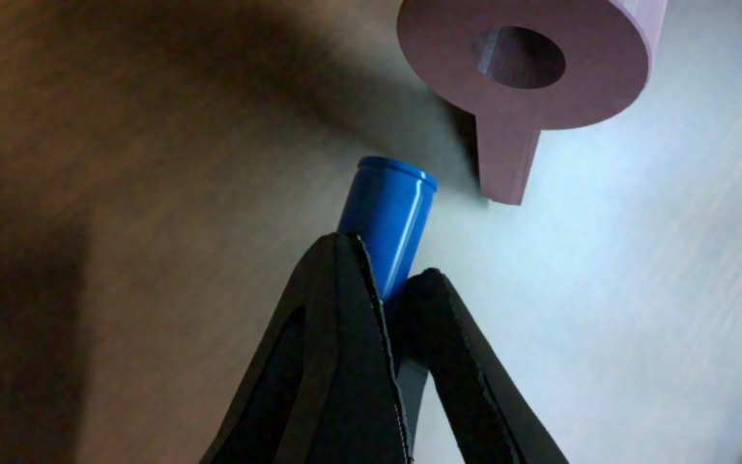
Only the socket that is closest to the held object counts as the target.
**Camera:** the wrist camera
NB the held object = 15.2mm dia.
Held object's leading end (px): (398, 172)
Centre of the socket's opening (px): (516, 59)
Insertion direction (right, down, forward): [0.32, -0.88, 0.34]
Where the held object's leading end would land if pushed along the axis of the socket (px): (452, 19)

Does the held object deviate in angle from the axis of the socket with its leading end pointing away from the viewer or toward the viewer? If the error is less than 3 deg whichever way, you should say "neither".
Toward

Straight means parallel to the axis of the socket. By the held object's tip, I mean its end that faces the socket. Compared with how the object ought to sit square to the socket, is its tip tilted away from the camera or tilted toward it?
Toward it

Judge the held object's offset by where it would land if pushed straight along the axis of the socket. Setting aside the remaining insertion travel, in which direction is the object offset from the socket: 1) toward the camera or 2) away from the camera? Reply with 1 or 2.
1

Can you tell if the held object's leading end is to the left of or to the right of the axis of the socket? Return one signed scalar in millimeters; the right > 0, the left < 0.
-14.8

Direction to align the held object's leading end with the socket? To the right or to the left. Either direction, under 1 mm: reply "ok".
Right
